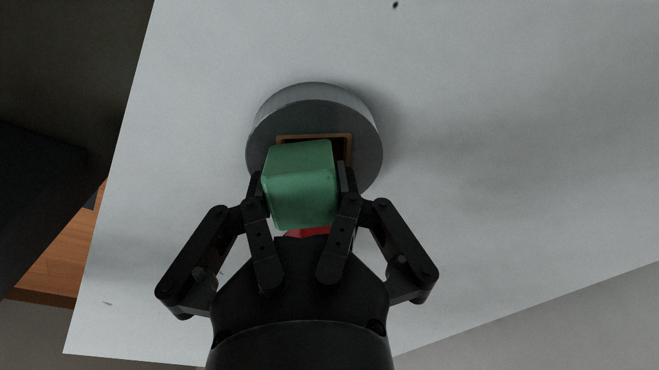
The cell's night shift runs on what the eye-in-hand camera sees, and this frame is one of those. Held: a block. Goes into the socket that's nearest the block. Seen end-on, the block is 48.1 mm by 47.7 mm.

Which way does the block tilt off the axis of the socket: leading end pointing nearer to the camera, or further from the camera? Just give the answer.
further
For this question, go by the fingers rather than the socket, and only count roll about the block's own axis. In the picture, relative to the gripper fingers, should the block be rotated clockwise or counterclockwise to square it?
It should be rotated clockwise.
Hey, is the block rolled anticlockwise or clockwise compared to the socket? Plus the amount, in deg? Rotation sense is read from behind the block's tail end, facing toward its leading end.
5.3° anticlockwise
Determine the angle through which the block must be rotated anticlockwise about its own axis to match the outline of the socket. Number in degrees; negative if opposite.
-5.3
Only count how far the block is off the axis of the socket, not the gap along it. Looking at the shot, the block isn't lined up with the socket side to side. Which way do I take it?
Right
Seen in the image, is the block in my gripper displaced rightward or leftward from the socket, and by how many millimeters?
Leftward, 9 mm
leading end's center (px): [304, 167]
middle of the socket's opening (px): [315, 164]
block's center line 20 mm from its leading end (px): [304, 180]
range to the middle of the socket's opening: 22.0 cm
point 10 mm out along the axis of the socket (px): [315, 172]
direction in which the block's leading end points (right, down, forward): [-0.05, -0.57, 0.82]
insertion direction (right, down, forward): [-0.06, -0.68, 0.73]
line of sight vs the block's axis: 30.8°
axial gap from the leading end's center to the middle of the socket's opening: 0.4 cm
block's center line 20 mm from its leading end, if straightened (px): [304, 183]
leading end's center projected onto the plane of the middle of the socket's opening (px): [304, 164]
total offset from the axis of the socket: 0.9 cm
